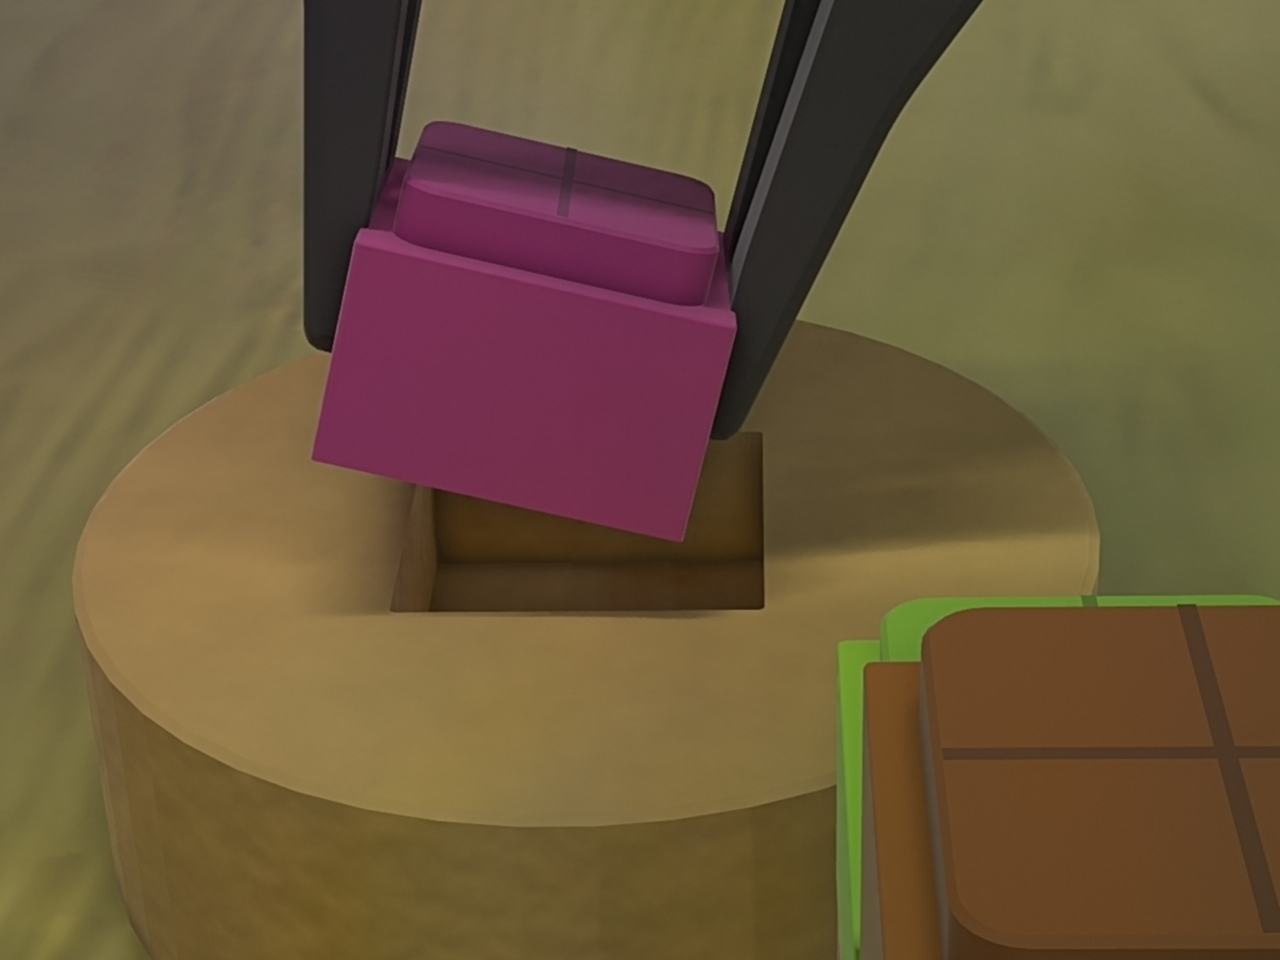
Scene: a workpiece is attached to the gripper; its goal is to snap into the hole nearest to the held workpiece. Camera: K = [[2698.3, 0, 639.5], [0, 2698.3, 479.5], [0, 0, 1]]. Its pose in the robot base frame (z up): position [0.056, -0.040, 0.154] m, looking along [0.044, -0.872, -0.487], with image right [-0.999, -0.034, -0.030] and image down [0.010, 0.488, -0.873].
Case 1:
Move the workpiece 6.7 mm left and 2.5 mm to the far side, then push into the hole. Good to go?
Not yet. That move goes the wrong way. Swing the workpiece's upper end 15° left and 9° to the near side, pivoting on its leading end. Move the workpiece 6.7 mm right and 2.5 mm to the far side. Then push it straight in.
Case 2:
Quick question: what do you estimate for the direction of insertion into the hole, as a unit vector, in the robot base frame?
[0.00, 0.00, -1.00]
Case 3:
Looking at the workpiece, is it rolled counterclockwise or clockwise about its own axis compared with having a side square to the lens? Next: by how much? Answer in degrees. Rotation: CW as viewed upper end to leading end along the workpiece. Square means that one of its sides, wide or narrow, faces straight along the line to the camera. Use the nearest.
1° counterclockwise
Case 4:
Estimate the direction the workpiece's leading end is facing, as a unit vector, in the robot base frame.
[0.25, 0.17, -0.95]
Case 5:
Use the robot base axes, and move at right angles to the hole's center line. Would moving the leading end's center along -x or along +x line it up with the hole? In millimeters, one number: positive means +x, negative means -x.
-6.5
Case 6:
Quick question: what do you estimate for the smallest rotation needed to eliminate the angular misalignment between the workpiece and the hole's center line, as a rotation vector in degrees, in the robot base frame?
[-10, 15, 0]
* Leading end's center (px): (507, 440)
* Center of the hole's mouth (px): (585, 517)
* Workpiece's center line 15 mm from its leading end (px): (543, 282)
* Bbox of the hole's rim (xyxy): [388, 431, 764, 612]
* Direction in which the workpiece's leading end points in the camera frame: [-0.23, 0.92, 0.32]
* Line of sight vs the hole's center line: 60°
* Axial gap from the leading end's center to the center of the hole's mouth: 9.6 mm
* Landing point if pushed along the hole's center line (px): (513, 534)
